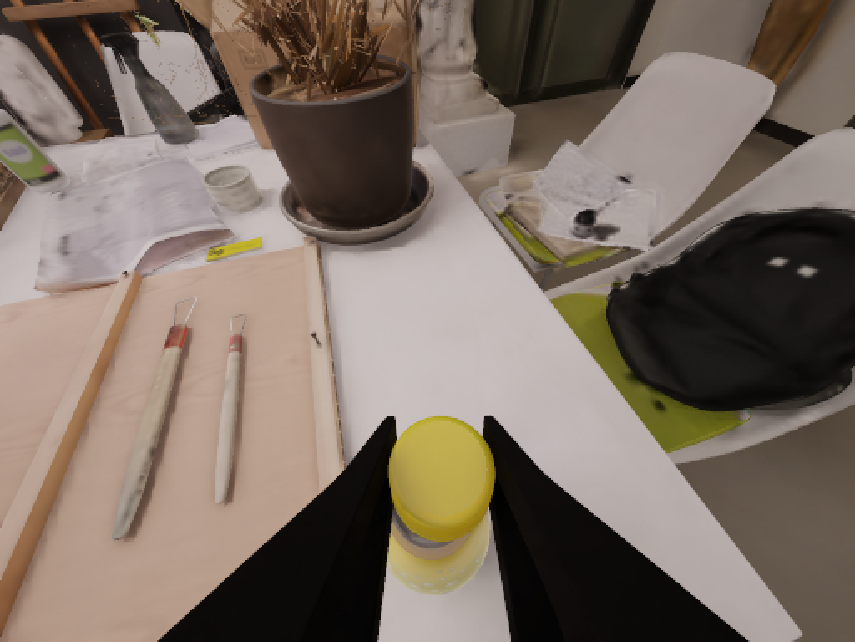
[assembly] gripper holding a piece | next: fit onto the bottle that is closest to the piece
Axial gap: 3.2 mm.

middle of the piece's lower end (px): (440, 482)
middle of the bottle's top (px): (430, 496)
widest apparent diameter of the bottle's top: 92 px
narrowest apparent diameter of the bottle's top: 80 px
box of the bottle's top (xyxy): [390, 453, 470, 545]
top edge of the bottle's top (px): (430, 453)
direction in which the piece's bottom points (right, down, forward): [0.02, 0.67, 0.74]
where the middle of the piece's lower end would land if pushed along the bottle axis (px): (440, 484)
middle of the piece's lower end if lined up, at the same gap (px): (430, 494)

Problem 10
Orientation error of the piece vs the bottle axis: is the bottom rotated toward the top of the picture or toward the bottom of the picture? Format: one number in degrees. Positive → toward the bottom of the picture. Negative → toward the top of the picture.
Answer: +4.9

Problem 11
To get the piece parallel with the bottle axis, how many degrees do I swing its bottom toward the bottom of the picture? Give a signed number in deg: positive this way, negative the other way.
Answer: -4.9

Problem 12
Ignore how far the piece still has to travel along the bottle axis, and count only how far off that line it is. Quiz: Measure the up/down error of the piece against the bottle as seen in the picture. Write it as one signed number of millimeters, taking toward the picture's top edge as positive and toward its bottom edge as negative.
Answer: +3 mm

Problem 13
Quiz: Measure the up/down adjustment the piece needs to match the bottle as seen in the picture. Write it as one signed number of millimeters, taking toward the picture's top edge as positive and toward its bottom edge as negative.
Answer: -3 mm
